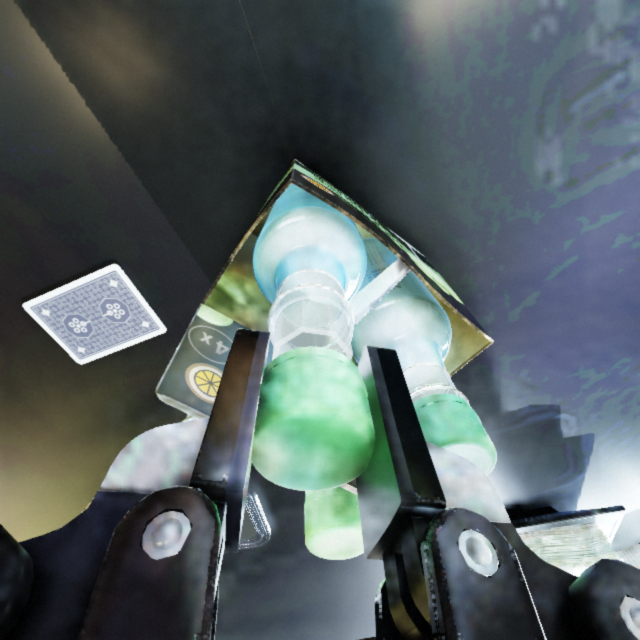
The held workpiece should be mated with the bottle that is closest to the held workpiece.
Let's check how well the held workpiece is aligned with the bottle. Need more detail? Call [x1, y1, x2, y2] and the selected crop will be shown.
[240, 290, 440, 490]
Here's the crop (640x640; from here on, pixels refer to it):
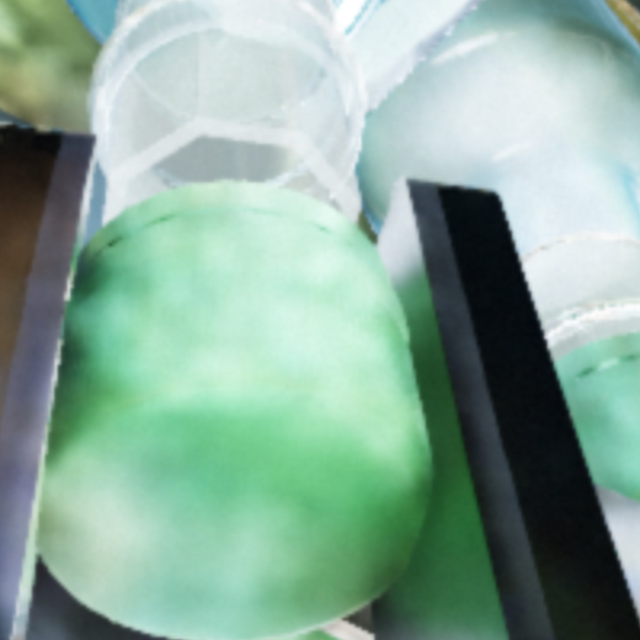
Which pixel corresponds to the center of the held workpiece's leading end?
[228, 315]
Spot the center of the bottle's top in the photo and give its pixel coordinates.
[228, 230]
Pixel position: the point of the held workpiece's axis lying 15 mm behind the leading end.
[231, 477]
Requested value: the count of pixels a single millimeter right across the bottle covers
12.9
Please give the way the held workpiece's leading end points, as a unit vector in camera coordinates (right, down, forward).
[-0.03, -0.50, 0.86]
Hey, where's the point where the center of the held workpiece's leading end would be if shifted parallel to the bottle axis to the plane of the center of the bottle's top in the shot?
[227, 273]
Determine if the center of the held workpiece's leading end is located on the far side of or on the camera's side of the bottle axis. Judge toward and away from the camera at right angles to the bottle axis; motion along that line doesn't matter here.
Far side
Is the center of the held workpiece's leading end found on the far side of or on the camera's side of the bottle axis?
Far side
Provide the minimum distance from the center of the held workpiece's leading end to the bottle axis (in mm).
4 mm
